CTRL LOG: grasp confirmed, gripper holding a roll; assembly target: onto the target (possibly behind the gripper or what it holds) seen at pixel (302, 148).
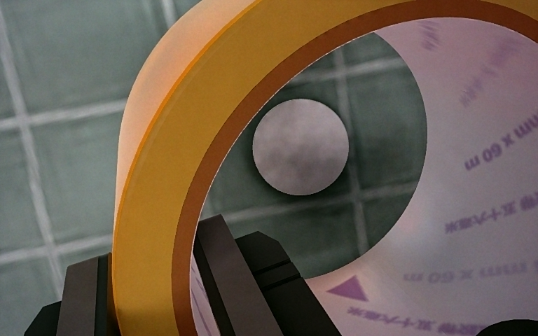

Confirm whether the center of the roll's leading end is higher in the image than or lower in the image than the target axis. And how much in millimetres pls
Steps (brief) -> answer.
Leading end at (304, 158), target at (302, 148)
Gap along the axis ≈ 12.7 mm
Pushed straight on, it lands at (297, 153)
Its miss has a component of 5.2 px down in the image
Scale that way ≈ 3.41 px/mm
Offset = 5.2 / 3.41 = 1.5 mm
So: Lower, 1.5 mm
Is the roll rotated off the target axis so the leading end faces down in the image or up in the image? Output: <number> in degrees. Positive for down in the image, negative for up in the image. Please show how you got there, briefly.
Leading end at (304, 158)
50 mm back along its center line: (405, 244)
If it were straight, that would be at (356, 196)
The difference has a component of 52.2 px down in the image
At about 5.87 px/mm, that's 52.2 / 5.87 = 8.9 mm
Its back end leans asin(8.9 / 50) = 10° that way, so its leading end points up in the image
So: -10
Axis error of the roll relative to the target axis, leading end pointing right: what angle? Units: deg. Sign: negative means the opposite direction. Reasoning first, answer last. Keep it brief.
Leading end at (304, 158)
50 mm back along its center line: (405, 244)
If it were straight, that would be at (356, 196)
The difference has a component of 53.8 px right
At about 5.87 px/mm, that's 53.8 / 5.87 = 9.2 mm
Its back end leans asin(9.2 / 50) = 11° that way, so its leading end points left
So: -11
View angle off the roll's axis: 27°
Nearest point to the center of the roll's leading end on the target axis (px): (310, 153)
